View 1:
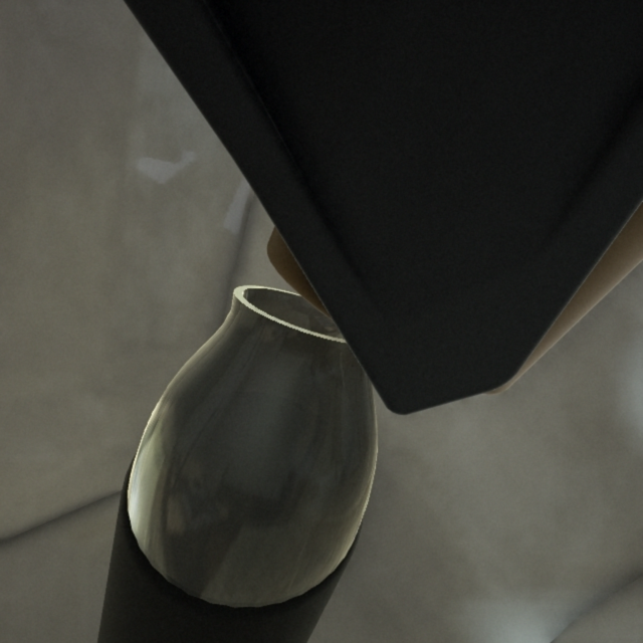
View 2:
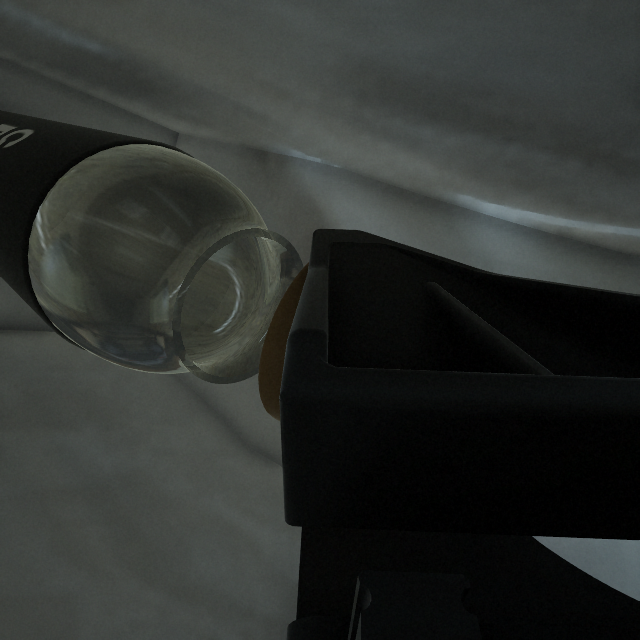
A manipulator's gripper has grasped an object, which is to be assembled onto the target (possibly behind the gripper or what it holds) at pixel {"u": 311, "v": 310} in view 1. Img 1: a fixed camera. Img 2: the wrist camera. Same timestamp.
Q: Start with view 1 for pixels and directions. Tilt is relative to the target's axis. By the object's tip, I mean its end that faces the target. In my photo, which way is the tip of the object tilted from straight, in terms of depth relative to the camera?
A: Away from the camera

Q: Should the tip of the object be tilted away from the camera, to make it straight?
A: No

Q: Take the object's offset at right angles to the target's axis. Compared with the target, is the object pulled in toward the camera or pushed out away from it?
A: Pulled in

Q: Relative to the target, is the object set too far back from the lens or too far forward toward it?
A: Too far forward toward the lens, 12 mm.

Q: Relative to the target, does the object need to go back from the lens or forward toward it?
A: Back from the lens, 12 mm.

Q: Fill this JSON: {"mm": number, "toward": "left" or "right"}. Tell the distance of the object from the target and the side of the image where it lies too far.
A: {"mm": 15, "toward": "right"}

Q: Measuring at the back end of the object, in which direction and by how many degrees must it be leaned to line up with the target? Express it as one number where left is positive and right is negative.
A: +9.8°

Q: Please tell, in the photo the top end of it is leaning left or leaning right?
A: right
